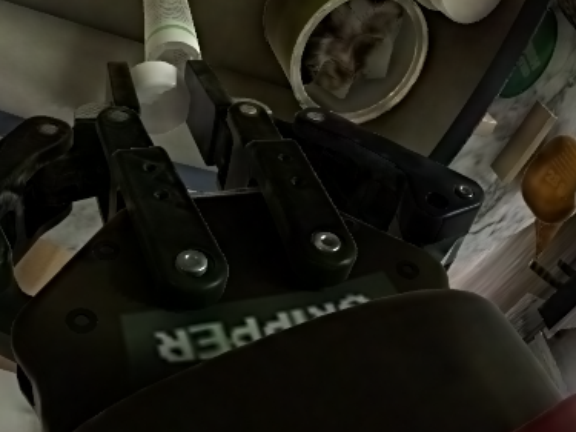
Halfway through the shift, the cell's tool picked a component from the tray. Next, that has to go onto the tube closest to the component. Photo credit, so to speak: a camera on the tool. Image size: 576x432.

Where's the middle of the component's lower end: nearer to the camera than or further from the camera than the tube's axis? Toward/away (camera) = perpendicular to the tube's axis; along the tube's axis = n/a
nearer
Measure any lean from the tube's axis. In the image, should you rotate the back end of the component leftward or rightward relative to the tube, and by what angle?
Leftward, 6.3°
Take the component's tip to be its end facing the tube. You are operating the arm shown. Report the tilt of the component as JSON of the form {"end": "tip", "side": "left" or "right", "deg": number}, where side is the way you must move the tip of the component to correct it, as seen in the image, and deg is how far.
{"end": "tip", "side": "right", "deg": 6.3}
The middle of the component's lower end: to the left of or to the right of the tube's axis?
left
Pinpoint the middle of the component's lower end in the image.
(152, 88)
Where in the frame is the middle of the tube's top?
(174, 65)
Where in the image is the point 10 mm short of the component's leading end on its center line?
(156, 103)
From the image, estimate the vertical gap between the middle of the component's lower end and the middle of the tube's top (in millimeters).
21.7
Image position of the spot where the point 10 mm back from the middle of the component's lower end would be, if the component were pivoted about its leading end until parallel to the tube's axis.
(153, 103)
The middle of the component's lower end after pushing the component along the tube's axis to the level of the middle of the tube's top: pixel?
(150, 60)
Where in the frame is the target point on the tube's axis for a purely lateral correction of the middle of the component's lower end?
(178, 94)
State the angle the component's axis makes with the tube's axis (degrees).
6.3
